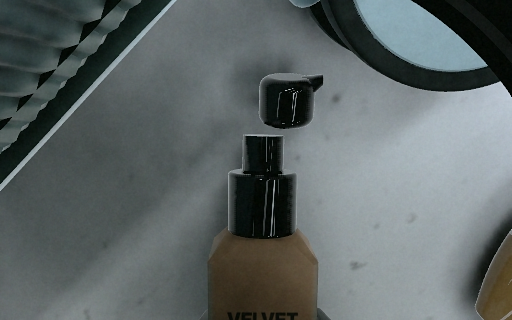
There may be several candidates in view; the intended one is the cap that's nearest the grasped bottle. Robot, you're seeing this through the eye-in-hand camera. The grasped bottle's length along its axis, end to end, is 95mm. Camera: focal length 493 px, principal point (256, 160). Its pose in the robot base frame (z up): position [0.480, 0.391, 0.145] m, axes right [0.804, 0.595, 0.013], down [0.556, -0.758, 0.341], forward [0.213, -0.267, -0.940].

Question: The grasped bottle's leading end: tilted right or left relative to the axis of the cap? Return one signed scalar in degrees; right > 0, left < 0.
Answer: -1.5
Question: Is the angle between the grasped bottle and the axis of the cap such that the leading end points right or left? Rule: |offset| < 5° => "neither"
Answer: neither
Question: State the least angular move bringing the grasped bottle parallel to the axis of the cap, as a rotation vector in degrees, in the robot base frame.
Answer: [12, 9, -1]
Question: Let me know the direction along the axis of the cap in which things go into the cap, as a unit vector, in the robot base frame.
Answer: [-0.58, 0.82, 0.01]
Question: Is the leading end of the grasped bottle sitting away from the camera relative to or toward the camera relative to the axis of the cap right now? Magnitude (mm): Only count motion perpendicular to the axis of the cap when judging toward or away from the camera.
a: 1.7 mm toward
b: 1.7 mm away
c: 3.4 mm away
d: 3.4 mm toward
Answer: a
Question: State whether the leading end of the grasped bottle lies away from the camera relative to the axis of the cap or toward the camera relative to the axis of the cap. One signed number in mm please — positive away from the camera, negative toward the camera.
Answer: -1.7
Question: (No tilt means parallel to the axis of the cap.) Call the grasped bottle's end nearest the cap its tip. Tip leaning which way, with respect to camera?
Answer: Away from the camera.
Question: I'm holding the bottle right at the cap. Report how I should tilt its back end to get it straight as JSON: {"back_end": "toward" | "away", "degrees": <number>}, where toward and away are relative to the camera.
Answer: {"back_end": "away", "degrees": 14.9}
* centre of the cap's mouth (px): (285, 123)
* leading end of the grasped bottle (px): (263, 135)
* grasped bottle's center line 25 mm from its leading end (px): (262, 224)
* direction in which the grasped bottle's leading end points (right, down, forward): [0.01, -1.00, -0.10]
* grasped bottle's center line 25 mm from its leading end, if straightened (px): (261, 216)
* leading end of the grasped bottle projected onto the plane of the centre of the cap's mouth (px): (263, 123)
